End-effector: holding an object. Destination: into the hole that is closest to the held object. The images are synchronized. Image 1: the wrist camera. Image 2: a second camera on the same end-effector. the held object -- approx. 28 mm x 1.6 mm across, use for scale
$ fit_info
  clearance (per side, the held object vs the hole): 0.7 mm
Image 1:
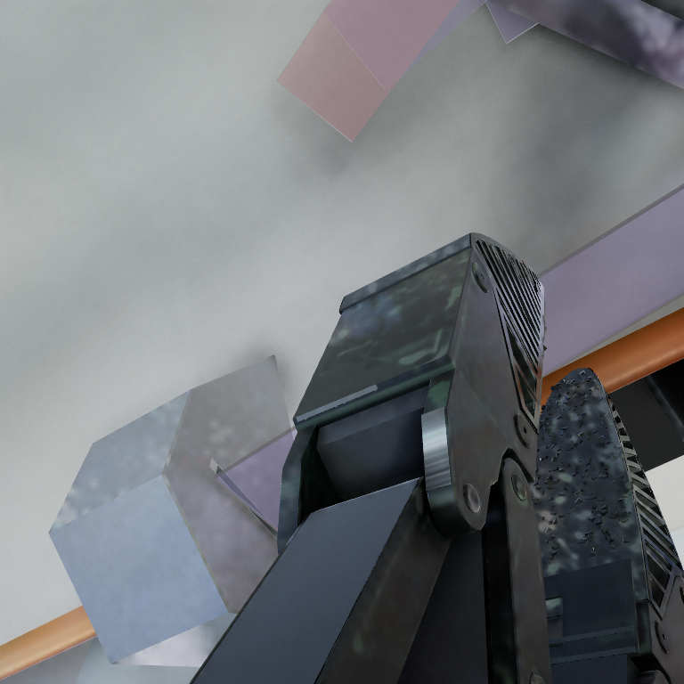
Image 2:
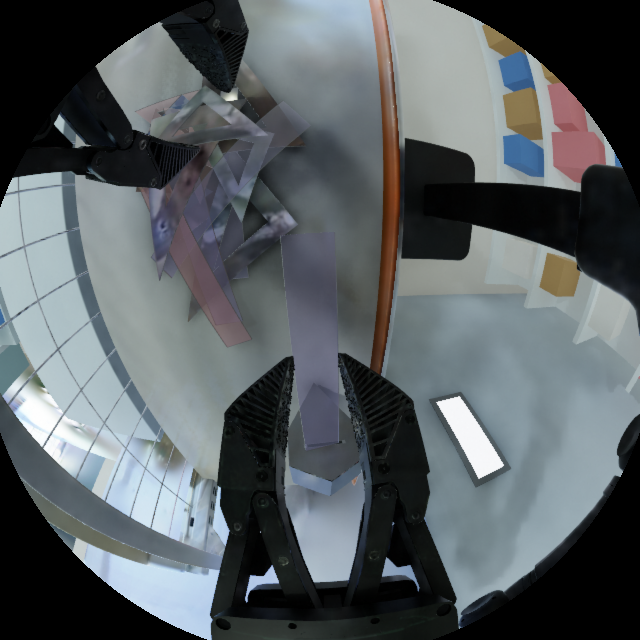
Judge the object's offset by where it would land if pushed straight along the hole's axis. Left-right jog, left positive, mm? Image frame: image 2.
-1.8 mm
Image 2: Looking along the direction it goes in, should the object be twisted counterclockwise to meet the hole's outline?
No.
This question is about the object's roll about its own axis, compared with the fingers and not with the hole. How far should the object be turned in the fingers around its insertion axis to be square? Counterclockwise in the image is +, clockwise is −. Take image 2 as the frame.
-14°
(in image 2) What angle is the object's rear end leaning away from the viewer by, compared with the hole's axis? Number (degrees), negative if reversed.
+5
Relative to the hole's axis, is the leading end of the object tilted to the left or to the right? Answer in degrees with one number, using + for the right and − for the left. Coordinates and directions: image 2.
+3
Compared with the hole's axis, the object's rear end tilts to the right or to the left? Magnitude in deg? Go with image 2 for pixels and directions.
left, 3 deg
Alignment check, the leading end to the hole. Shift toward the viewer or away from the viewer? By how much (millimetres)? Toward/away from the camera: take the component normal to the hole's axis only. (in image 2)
away, 3.9 mm
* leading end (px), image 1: [247, 505]
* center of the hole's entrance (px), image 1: [249, 504]
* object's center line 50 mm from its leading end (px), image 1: [403, 411]
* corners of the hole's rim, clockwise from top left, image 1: [217, 465], [279, 533], [279, 541], [216, 472]
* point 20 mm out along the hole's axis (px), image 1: [309, 475]
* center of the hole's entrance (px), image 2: [324, 444]
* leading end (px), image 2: [322, 446]
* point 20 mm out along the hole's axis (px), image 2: [325, 431]
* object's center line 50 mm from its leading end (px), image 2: [319, 404]
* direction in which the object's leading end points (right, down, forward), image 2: [0.05, 0.92, 0.38]
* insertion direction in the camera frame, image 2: [0.00, 0.88, 0.47]
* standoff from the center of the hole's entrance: 1.8 mm
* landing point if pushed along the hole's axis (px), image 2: [322, 447]
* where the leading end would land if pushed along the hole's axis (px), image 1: [242, 507]
